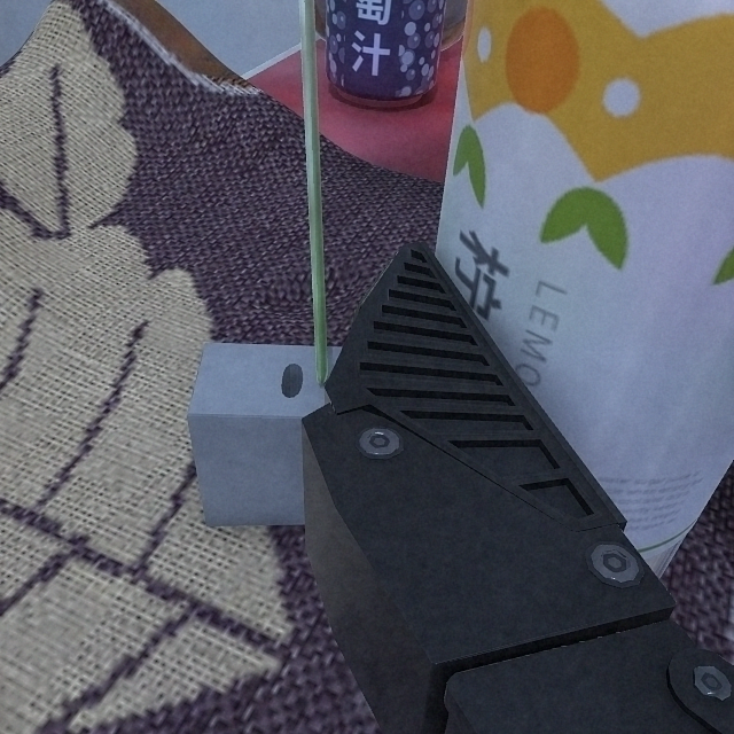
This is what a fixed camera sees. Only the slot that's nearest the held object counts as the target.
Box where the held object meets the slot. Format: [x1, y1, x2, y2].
[210, 280, 400, 470]
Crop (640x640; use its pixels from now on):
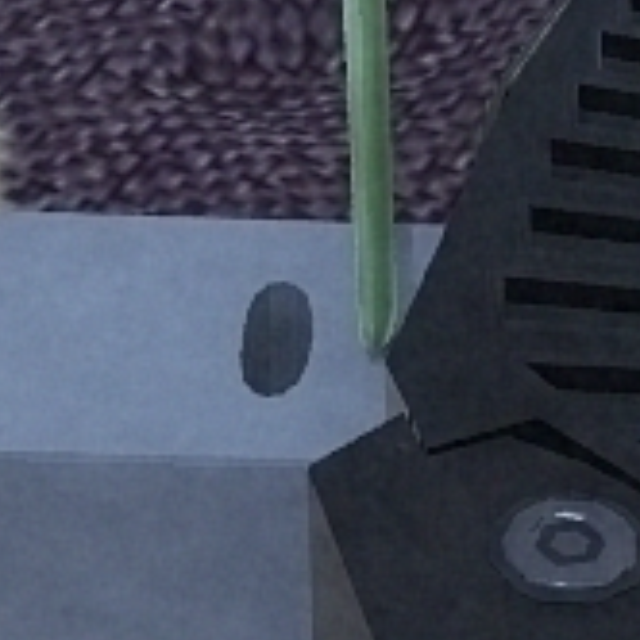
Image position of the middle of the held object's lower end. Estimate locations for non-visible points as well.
[378, 315]
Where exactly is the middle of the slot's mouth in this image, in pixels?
[277, 337]
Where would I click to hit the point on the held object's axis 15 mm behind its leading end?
[370, 111]
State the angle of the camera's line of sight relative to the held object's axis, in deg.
58°
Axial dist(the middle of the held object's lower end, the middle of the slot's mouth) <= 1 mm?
yes
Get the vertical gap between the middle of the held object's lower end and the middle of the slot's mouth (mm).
0.9 mm
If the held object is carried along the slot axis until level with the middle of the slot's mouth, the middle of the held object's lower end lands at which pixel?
[377, 325]
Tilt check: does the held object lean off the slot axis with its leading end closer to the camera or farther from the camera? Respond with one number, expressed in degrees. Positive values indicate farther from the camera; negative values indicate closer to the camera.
-11
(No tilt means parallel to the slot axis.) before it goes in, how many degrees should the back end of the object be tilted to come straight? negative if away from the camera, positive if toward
+11°
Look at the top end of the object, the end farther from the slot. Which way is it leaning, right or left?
Left
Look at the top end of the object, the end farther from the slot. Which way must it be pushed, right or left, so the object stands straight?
Right
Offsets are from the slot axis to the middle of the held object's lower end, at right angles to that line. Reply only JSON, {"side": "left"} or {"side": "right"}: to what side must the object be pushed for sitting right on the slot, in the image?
{"side": "left"}
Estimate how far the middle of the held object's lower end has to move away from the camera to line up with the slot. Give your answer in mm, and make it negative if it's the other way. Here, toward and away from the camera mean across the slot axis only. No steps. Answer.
-1.1
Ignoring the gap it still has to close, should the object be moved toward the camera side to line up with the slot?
Yes
